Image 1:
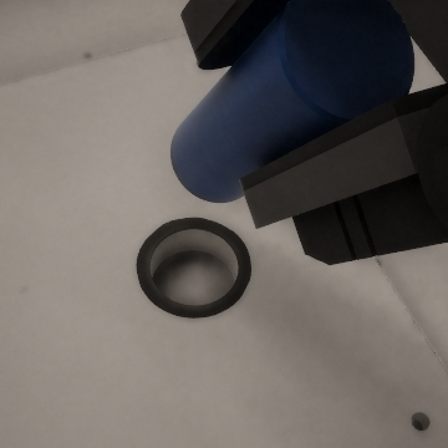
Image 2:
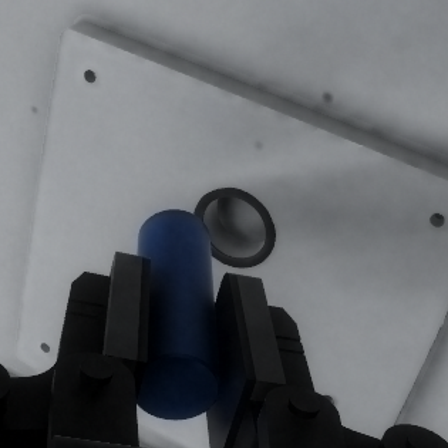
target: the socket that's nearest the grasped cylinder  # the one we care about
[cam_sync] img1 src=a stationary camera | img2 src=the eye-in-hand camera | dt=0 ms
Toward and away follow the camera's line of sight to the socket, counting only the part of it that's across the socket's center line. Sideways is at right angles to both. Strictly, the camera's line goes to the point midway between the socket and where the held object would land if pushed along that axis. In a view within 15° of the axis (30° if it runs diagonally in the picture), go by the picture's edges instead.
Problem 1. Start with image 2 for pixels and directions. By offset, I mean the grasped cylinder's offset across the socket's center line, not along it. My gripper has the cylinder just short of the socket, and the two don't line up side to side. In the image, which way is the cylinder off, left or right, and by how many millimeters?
Left, 8.3 mm
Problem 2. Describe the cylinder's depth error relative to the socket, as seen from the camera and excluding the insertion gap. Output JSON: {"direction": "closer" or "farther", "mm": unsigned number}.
{"direction": "closer", "mm": 3.2}
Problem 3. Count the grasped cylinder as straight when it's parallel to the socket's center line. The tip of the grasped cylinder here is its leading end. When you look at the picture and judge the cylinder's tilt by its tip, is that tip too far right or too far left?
The tip is too far left.
